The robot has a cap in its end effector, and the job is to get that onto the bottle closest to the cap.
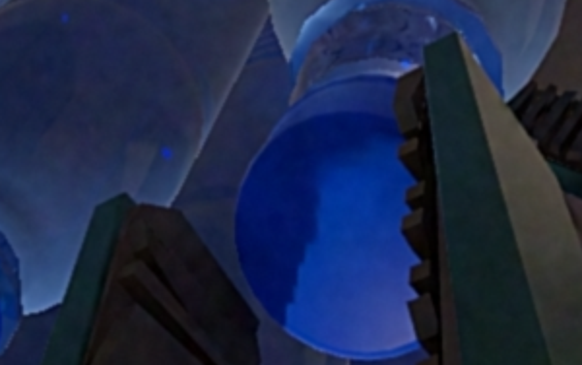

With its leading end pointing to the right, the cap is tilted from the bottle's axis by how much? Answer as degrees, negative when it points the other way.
6
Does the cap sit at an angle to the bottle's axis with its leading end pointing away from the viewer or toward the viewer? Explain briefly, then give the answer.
If it were straight, the cap would be seen about 36° from end-on
It's seen about 27° from end-on
Its rear end leans 36 - 27 = 9° toward the viewer, so its leading end points away from the viewer
Answer: away
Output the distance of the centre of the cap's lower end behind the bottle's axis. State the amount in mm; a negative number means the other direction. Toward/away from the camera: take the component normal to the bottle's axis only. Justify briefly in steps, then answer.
Leading end at (375, 188), bottle at (384, 142)
Gap along the axis ≈ 5.6 mm
Pushed straight on, it lands at (380, 162)
Its miss has a component of 20.0 px away from the viewer
Scale that way ≈ 6.75 px/mm
Offset = 20.0 / 6.75 = 3.0 mm
Answer: 3.0
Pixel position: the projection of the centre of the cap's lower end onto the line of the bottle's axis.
(379, 168)
